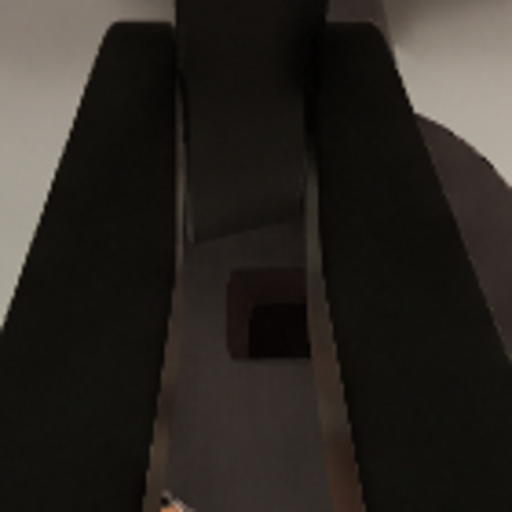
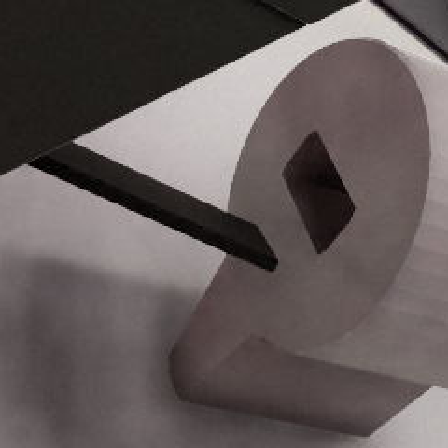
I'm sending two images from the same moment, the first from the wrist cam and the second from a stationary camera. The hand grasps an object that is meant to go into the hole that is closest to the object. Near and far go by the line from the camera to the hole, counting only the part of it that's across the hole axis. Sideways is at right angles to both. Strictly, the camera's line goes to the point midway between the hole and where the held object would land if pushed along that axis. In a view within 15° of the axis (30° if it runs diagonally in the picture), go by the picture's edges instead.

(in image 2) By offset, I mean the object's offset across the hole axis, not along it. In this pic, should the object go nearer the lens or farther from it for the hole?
Farther
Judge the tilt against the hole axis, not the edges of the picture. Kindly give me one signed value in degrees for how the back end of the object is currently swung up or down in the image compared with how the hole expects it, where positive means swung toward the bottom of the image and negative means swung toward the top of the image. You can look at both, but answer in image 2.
-7.9°
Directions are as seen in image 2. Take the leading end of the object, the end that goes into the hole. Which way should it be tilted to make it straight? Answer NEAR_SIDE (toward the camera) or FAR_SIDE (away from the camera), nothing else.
FAR_SIDE
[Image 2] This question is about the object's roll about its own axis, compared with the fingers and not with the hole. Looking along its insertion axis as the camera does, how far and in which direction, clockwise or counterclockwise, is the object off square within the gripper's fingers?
It's 13.2° counterclockwise off square in the fingers.
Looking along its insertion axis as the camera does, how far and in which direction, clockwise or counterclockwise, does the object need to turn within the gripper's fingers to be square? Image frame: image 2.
It needs to turn 13.2° clockwise in the fingers.
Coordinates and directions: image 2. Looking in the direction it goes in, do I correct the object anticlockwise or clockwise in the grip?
clockwise
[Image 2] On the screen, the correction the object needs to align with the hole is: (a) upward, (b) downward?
(a) upward
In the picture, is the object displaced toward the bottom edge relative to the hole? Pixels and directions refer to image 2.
Yes
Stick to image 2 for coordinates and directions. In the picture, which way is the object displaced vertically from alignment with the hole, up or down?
Down
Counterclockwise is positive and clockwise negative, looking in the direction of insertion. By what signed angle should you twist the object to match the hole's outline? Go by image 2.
-14.8°
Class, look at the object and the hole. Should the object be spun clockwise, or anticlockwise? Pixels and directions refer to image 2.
clockwise
